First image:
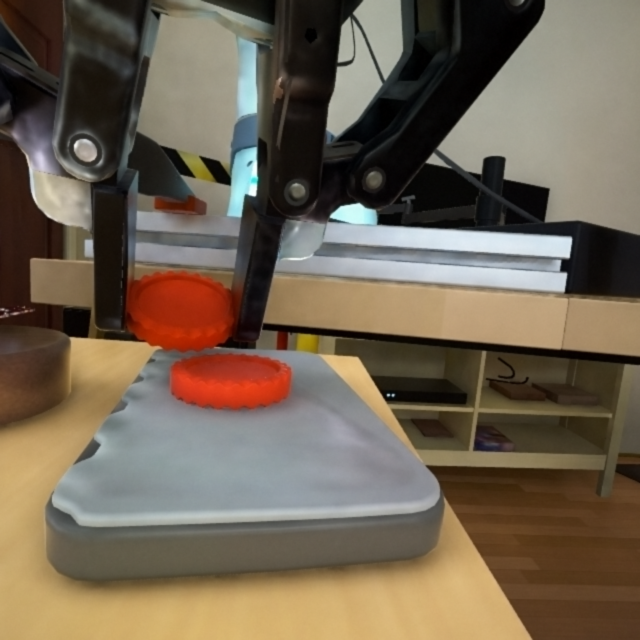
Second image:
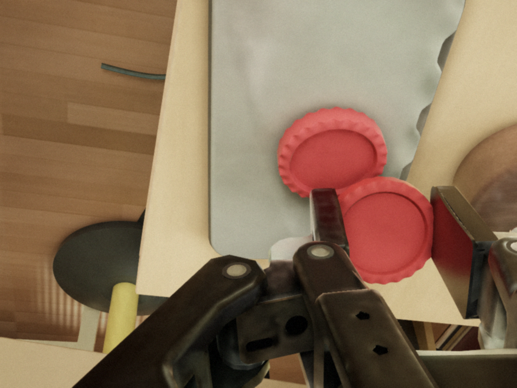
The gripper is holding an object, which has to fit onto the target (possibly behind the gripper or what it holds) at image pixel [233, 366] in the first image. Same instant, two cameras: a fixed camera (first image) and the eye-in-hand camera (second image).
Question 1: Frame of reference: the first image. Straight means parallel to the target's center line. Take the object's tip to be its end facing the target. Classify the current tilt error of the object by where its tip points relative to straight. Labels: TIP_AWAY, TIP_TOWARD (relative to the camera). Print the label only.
TIP_AWAY

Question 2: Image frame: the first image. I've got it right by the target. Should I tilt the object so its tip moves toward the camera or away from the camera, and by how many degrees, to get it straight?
Tip toward the camera, 29°

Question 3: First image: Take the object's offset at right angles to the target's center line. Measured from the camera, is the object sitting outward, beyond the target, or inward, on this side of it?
Outward

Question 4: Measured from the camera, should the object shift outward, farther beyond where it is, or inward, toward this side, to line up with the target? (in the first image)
Inward

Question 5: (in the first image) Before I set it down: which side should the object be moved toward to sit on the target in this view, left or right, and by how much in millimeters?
Right, 14.6 millimeters

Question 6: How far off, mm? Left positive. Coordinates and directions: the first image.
14.6 mm

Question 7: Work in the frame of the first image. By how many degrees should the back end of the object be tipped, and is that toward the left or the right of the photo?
5°, toward the left.

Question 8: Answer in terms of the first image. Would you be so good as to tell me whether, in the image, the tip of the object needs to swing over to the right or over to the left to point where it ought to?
It needs to swing 5° over to the right.
